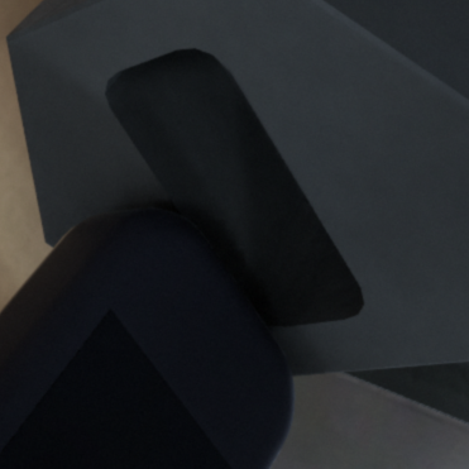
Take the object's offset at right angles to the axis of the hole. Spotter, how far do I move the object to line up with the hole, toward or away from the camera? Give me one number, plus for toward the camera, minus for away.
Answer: +23.0 mm

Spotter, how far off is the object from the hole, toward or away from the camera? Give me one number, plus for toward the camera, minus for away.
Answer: -23.0 mm

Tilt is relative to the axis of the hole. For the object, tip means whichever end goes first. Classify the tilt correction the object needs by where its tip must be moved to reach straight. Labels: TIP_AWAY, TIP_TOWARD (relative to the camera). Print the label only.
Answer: TIP_AWAY

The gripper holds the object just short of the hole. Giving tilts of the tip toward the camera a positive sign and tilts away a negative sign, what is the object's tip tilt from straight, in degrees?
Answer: +8°

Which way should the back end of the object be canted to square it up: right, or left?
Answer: It should be canted right.

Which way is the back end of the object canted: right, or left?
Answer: It's canted left.

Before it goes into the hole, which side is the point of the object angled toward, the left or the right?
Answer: It's angled toward the right.
